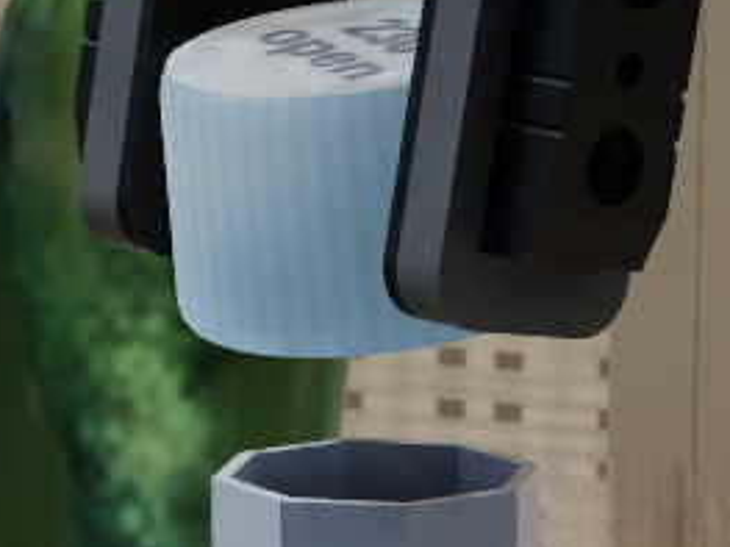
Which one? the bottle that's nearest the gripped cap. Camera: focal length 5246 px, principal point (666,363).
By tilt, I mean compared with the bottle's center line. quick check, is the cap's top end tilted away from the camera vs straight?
no

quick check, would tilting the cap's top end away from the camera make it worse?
no

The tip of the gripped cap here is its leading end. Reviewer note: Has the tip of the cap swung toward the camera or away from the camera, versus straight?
The tip has swung 7° away from the camera.

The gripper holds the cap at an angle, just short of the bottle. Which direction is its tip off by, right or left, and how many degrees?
Right, 6 degrees

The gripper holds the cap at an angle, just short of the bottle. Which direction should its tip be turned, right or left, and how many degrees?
Left, 6 degrees
